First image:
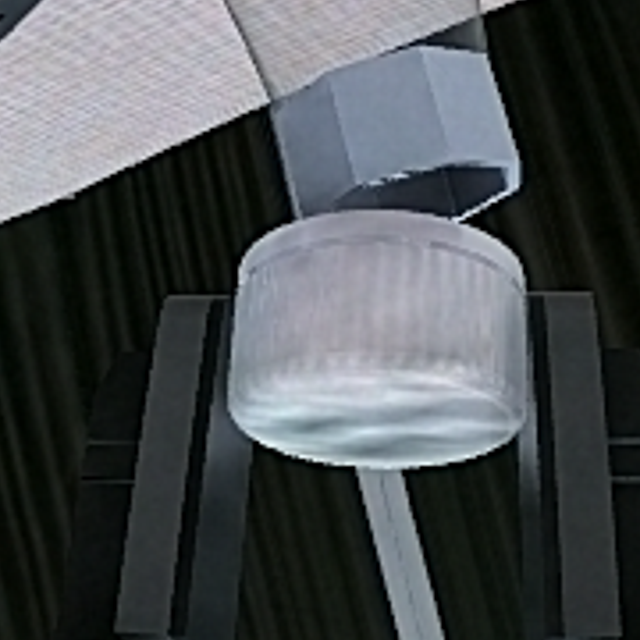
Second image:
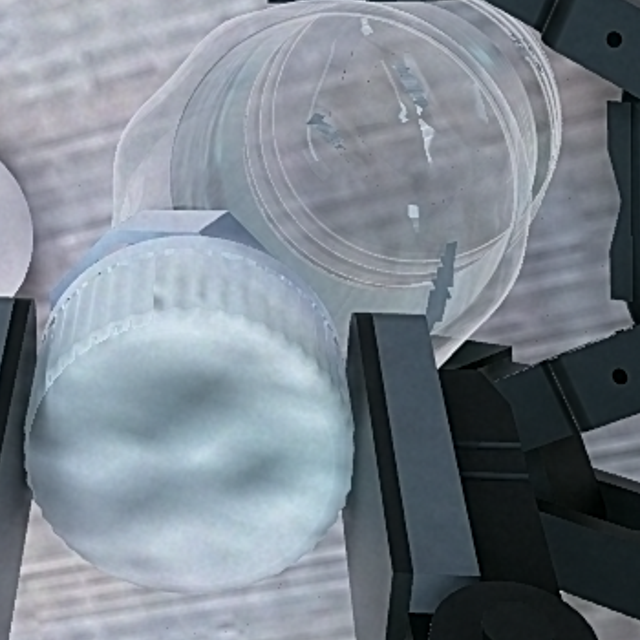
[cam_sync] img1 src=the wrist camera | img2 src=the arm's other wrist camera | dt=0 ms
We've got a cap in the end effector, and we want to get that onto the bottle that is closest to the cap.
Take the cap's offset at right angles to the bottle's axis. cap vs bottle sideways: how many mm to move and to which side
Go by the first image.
5.8 mm, right
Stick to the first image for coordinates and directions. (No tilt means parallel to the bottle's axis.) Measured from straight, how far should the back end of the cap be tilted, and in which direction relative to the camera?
16°, away from the camera
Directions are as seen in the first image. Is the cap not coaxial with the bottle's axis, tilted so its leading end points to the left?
no
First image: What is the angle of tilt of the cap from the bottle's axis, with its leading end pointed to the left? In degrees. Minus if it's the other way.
-14
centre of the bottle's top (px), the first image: (414, 204)
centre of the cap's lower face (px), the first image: (381, 281)
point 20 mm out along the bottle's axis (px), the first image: (460, 375)
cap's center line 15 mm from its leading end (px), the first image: (378, 409)
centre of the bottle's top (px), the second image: (157, 342)
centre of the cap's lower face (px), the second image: (190, 370)
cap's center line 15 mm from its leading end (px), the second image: (188, 453)
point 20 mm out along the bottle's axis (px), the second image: (99, 393)
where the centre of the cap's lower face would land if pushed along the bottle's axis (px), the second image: (208, 351)
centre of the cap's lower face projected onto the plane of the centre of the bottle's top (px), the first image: (364, 216)
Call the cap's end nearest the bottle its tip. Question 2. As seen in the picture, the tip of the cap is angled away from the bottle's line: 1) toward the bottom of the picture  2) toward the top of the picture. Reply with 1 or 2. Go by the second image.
2
